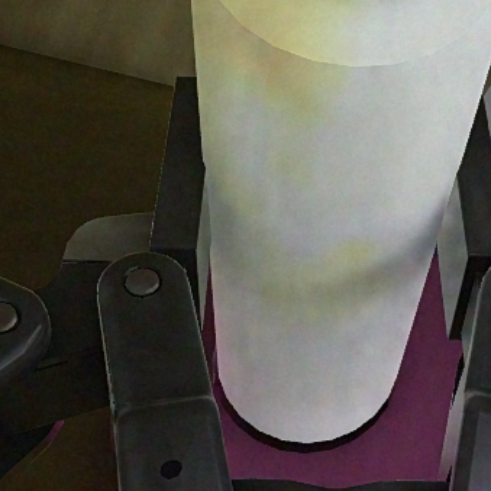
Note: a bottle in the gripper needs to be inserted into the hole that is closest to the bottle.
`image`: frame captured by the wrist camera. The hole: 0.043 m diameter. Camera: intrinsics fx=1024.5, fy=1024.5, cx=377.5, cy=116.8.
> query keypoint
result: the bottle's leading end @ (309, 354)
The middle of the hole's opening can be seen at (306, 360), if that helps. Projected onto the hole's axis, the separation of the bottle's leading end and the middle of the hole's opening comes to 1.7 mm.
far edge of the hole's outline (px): (321, 275)
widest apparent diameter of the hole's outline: 188 px
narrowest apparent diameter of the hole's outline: 176 px
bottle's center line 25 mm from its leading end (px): (314, 307)
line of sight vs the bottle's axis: 22.4°
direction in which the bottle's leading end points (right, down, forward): [-0.10, 0.58, 0.81]
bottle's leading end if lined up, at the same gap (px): (307, 357)
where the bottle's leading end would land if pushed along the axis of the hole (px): (308, 357)

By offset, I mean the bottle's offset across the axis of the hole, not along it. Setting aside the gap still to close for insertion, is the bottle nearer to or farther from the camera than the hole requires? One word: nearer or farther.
farther

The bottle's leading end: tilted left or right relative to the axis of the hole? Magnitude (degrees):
1.0° right

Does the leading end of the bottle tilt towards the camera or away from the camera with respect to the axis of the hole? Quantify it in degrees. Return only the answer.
0.7° towards

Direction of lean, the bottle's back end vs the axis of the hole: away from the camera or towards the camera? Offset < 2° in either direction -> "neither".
neither
